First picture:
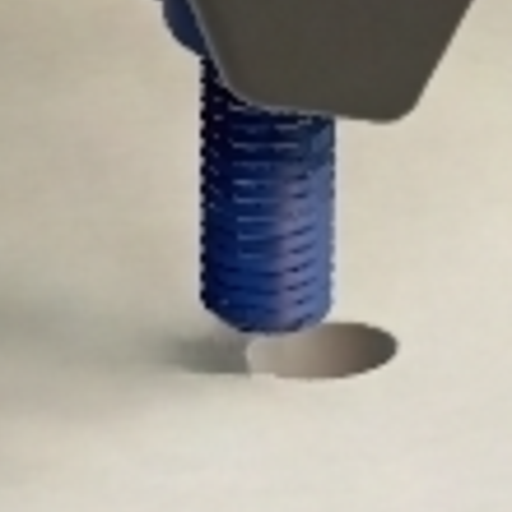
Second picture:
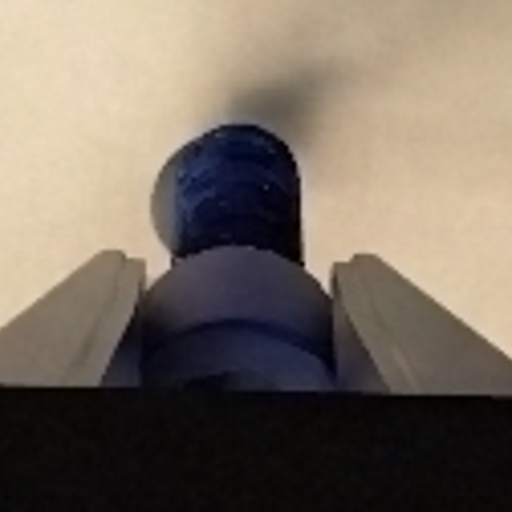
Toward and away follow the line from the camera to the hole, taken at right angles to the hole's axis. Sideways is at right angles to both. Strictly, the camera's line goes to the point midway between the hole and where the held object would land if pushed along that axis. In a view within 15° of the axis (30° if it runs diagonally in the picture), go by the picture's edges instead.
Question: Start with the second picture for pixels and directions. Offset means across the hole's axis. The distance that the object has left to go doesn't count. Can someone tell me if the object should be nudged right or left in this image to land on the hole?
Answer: It should be nudged left.

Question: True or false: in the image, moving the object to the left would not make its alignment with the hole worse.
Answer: True

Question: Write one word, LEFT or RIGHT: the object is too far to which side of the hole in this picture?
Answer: RIGHT

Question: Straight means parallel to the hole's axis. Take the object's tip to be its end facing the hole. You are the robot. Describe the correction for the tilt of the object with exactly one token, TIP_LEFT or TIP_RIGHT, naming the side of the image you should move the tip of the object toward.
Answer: TIP_LEFT

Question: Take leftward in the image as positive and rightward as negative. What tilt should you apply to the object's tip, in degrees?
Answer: 10°

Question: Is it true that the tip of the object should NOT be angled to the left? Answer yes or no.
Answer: no

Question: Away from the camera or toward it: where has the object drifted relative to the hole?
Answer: Toward it

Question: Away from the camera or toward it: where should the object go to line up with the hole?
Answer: Away from it

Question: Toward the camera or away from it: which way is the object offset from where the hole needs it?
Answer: Toward

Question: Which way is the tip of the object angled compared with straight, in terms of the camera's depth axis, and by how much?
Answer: Away from the camera, 5°

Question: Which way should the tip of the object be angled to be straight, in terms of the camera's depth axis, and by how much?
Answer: Toward the camera, 5°

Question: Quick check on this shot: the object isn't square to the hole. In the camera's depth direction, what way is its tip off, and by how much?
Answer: Away from the camera, 5°
